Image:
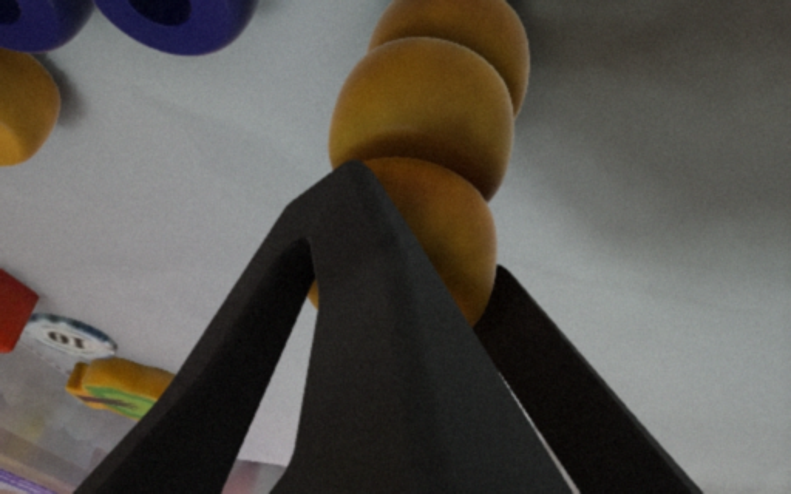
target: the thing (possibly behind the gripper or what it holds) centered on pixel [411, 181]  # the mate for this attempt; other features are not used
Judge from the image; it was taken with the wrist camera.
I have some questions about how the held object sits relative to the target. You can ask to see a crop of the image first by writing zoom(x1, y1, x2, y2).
zoom(200, 80, 540, 420)
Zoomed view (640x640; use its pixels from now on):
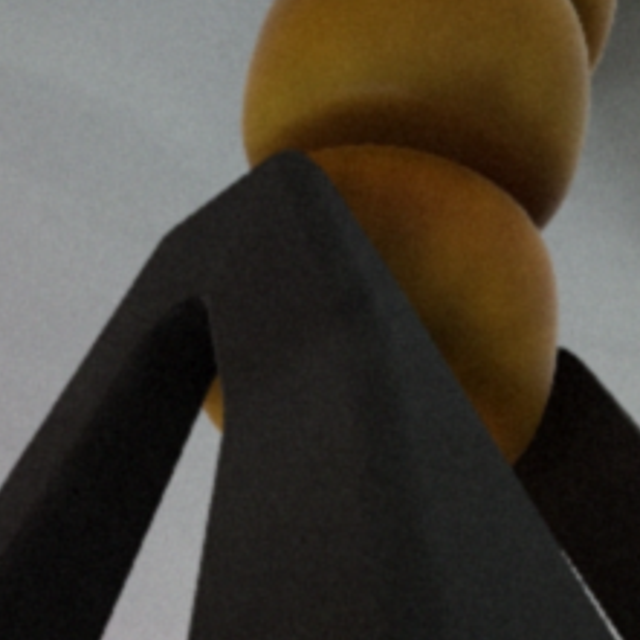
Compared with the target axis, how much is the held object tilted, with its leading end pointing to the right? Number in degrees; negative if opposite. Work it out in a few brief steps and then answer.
Leading end at (395, 240)
10 mm back along its center line: (374, 338)
If it were straight, that would be at (374, 342)
The difference has a component of 1.4 px to the left
At about 12.54 px/mm, that's 1.4 / 12.54 = 0.1 mm
Its rear end leans asin(0.1 / 10) = 1° that way, so its leading end points to the right
So: 1
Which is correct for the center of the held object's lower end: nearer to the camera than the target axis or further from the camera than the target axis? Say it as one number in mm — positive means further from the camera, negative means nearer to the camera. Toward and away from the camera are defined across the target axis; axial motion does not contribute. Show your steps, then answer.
Leading end at (395, 240), target at (398, 190)
Gap along the axis ≈ 1.1 mm
Pushed straight on, it lands at (397, 230)
Its miss has a component of 38.8 px further from the camera
Scale that way ≈ 7.12 px/mm
Offset = 38.8 / 7.12 = 5.4 mm
So: 5.4
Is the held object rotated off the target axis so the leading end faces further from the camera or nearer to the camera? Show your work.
Leading end at (395, 240)
10 mm back along its center line: (374, 338)
If it were straight, that would be at (374, 342)
The difference has a component of 4.1 px nearer to the camera
At about 6.29 px/mm, that's 4.1 / 6.29 = 0.7 mm
Its rear end leans asin(0.7 / 10) = 4° that way, so its leading end points further from the camera
So: further
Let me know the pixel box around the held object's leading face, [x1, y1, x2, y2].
[245, 131, 549, 331]
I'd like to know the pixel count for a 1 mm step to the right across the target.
12.4
